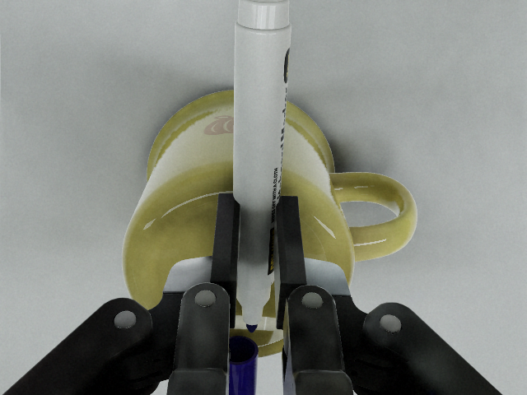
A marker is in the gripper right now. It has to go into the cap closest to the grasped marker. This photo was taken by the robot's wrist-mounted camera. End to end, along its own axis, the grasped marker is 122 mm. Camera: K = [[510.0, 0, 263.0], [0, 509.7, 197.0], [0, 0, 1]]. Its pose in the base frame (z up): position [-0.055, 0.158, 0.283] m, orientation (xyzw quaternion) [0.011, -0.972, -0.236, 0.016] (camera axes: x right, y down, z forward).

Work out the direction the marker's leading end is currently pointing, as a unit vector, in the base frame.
[0.01, 0.99, -0.11]
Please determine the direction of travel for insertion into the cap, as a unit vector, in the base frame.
[0.00, 1.00, 0.01]
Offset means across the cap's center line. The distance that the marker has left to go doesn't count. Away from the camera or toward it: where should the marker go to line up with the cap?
Toward it
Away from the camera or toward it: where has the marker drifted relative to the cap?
Away from it
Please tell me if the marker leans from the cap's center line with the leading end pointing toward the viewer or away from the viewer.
Away
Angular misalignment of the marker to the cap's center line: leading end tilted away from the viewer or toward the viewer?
Away
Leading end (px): (251, 331)
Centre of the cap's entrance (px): (237, 349)
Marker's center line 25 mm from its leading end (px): (253, 283)
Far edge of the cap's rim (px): (238, 337)
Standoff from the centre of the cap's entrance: 7 mm
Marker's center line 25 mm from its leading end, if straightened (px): (252, 277)
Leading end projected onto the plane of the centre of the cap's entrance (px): (251, 345)
